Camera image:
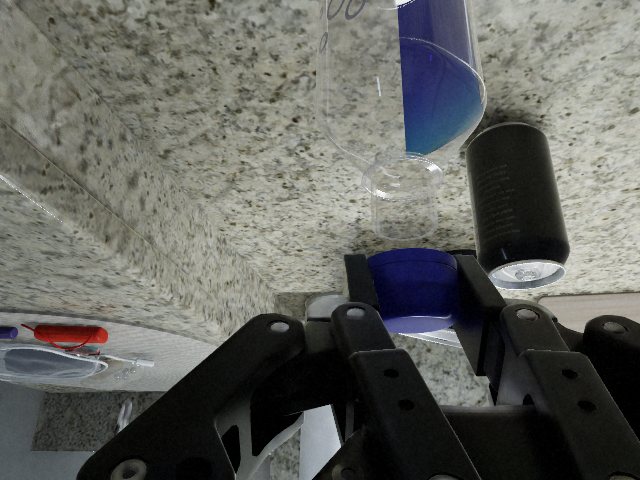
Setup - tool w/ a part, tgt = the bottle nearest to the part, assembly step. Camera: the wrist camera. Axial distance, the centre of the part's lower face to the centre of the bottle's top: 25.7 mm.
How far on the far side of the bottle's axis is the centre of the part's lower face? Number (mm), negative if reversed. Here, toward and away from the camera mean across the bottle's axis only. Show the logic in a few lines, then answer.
Leading end at [408, 264], bottle at [404, 226]
Gap along the axis ≈ 25.7 mm
Pushed straight on, it lands at [404, 195]
Its miss has a component of 30.8 px closer to the camera
Scale that way ≈ 1.33 px/mm
Offset = 30.8 / 1.33 = 23.2 mm
So: -23.2
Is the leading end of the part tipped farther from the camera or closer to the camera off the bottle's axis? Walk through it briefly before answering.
If it were straight, the part would be seen about 67° from end-on
It's seen about 71° from end-on
Its rear end leans 71 - 67 = 4° farther from the camera, so its leading end points closer to the camera
So: Closer
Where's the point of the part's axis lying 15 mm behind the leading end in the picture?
[411, 310]
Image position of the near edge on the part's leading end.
[407, 247]
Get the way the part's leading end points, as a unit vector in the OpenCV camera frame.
[0.01, -0.92, 0.38]
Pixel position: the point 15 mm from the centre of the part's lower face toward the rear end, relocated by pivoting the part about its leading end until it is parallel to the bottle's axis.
[410, 309]
